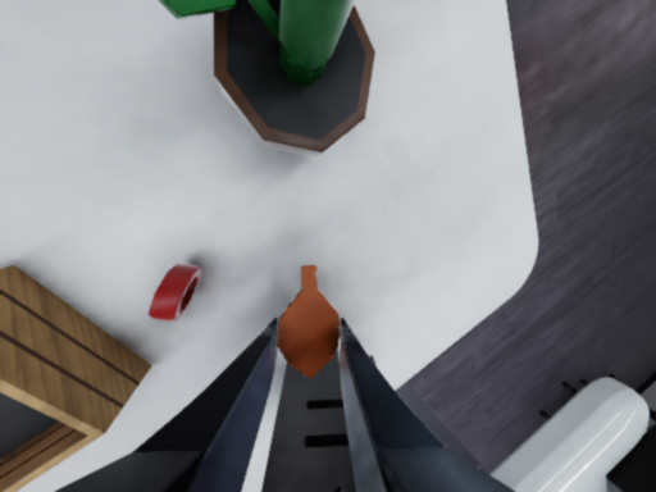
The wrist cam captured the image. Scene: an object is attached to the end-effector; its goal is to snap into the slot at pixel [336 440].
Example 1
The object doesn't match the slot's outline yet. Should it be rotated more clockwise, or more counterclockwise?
It should be rotated more clockwise.
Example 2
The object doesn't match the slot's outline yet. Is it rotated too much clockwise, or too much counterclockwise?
It's rotated too much counterclockwise.
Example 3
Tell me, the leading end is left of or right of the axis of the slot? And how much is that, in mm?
Left, 12.6 mm
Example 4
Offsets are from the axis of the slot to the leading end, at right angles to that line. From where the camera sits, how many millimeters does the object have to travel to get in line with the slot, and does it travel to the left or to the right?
12.6 mm, to the right
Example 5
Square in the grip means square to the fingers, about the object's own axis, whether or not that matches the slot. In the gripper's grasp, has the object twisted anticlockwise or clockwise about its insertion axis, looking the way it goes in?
Anticlockwise
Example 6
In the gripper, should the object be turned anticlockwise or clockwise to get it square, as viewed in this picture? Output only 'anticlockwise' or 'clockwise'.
clockwise
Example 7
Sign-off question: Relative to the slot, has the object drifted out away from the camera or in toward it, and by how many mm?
Out away from the camera, 11.0 mm
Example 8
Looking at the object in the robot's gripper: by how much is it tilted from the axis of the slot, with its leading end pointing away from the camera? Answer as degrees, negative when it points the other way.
-14
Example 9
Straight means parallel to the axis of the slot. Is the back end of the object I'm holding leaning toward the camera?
No.
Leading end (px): (310, 376)
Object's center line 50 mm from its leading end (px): (309, 280)
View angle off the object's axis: 54°
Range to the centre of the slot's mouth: 13.7 cm
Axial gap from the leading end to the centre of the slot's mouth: 28.3 mm
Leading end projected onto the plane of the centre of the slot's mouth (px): (311, 416)
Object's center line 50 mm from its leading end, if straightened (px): (306, 289)
